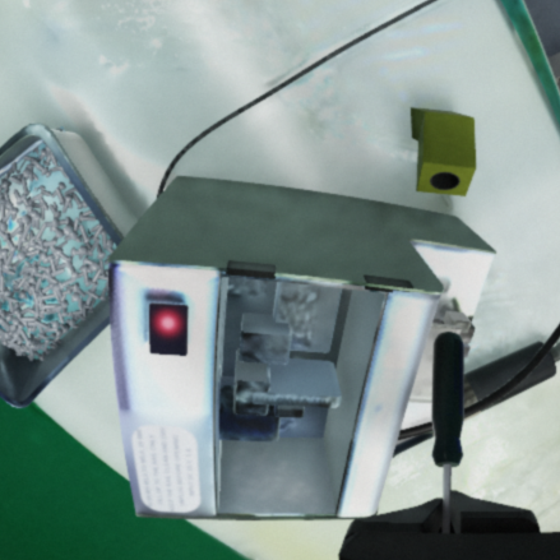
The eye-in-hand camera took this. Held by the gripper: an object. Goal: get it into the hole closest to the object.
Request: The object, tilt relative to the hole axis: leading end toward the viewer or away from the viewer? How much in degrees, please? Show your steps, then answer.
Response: If it were straight, the object would be seen about 70° from end-on
It's seen about 61° from end-on
Its rear end leans 70 - 61 = 9° toward the viewer, so its leading end points away from the viewer
=> 9° away
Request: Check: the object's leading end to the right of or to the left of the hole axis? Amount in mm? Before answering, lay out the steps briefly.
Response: Leading end at [448, 335], hole at [444, 181]
Gap along the axis ≈ 87.0 mm
Pushed straight in, it lands at [448, 181]
Its miss has a component of 3.2 px to the right
Scale that way ≈ 1.91 px/mm
Offset = 3.2 / 1.91 = 1.7 mm
=> 1.7 mm right
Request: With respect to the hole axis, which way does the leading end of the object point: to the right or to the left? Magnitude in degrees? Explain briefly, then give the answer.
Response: Leading end at [448, 335]
50 mm back along its center line: [447, 441]
If it were straight, that would be at [449, 445]
The difference has a component of 1.5 px to the left
At about 2.38 px/mm, that's 1.5 / 2.38 = 0.6 mm
Its rear end leans asin(0.6 / 50) = 1° that way, so its leading end points to the right
=> 1° right
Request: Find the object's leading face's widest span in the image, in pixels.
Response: 26
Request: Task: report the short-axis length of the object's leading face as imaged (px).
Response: 13
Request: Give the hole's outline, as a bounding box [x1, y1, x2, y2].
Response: [431, 172, 458, 189]
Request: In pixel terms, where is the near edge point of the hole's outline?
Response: [444, 172]
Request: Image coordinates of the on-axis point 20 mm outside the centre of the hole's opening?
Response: [444, 211]
